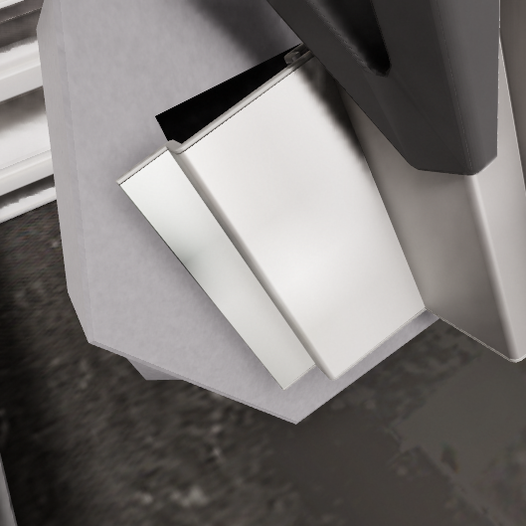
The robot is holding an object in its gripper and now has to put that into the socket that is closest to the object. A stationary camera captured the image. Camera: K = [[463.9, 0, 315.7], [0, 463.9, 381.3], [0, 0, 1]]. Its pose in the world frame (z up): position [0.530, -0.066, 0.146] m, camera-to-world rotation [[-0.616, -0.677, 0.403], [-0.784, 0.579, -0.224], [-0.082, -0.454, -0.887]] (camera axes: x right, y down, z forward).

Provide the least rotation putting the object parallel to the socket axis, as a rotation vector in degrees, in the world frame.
[3, 2, 6]

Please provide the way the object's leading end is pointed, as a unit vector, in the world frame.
[0.90, -0.12, -0.41]

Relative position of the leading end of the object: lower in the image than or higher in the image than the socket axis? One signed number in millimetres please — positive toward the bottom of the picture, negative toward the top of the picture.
7

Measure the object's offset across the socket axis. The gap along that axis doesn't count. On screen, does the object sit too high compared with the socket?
No

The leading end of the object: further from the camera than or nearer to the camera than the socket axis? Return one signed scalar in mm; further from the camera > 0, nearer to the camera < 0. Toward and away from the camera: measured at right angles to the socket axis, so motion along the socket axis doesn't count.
-7

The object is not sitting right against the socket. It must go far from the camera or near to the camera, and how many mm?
Far from the camera, by 7 mm.

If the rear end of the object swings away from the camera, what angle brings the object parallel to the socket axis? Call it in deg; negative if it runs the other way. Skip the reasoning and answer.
4

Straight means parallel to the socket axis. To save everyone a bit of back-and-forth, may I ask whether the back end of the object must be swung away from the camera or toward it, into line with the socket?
Away

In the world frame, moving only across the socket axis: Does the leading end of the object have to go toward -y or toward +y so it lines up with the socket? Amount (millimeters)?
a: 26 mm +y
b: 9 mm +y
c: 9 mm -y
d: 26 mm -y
c

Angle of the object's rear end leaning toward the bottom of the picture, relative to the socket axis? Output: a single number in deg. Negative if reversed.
6

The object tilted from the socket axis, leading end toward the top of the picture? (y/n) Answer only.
yes

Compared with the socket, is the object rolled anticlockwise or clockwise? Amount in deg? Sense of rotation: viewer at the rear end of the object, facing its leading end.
8 degrees anticlockwise

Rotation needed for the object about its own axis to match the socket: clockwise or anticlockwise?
clockwise

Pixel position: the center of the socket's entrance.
[317, 204]

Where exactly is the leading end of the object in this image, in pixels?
[305, 234]

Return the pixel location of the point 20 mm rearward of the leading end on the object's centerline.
[352, 262]

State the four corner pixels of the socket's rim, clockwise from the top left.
[154, 116], [364, 11], [422, 261], [280, 359]

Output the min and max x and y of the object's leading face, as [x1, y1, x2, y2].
[114, 14, 432, 388]

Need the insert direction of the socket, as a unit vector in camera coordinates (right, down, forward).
[-0.51, -0.40, 0.76]

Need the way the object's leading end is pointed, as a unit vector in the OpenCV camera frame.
[-0.43, -0.49, 0.76]

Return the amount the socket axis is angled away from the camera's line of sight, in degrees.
32

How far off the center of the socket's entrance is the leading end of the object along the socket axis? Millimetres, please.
9 mm

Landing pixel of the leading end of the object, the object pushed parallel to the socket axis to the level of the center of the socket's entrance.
[286, 228]

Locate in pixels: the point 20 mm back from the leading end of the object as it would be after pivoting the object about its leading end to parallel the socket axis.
[361, 252]
